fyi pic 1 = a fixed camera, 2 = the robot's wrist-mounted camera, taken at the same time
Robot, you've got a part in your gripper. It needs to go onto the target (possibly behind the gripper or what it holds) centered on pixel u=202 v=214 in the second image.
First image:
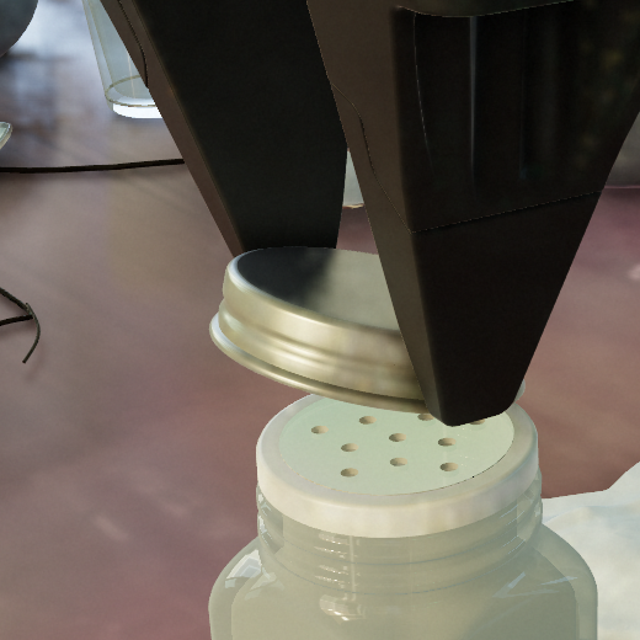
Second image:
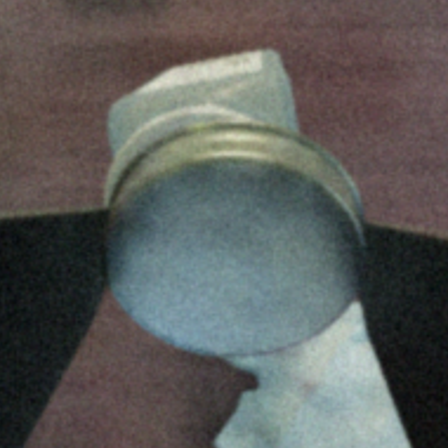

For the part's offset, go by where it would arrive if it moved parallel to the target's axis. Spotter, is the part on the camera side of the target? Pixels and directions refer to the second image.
Yes

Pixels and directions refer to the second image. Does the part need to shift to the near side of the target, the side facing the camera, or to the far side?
far

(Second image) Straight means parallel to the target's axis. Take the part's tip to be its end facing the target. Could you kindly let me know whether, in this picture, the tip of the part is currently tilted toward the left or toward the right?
The tip is tilted toward the left.

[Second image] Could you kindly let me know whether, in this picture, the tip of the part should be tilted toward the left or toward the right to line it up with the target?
The tip should be tilted toward the right.

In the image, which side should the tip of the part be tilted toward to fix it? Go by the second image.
Right

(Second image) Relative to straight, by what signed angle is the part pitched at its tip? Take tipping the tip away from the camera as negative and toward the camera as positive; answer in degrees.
+16°

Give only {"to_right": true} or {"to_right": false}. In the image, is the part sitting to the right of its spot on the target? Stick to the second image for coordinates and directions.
{"to_right": true}

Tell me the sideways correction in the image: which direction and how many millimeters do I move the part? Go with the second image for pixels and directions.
Left, 6.6 mm
